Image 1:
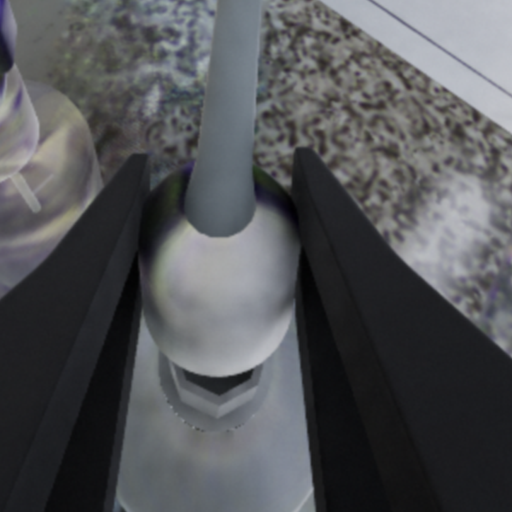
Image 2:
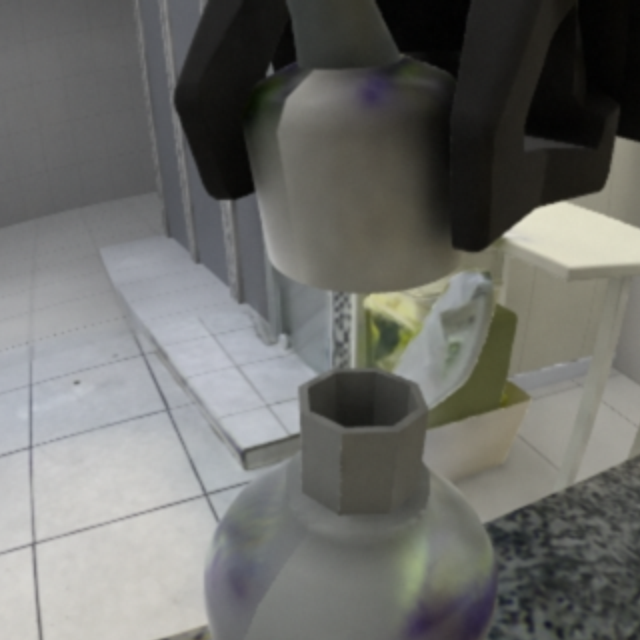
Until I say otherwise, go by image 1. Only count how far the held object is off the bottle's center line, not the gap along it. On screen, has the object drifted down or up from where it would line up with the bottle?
Up

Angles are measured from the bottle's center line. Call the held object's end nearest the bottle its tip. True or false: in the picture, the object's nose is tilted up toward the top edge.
False

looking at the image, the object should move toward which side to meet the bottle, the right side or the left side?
the right side
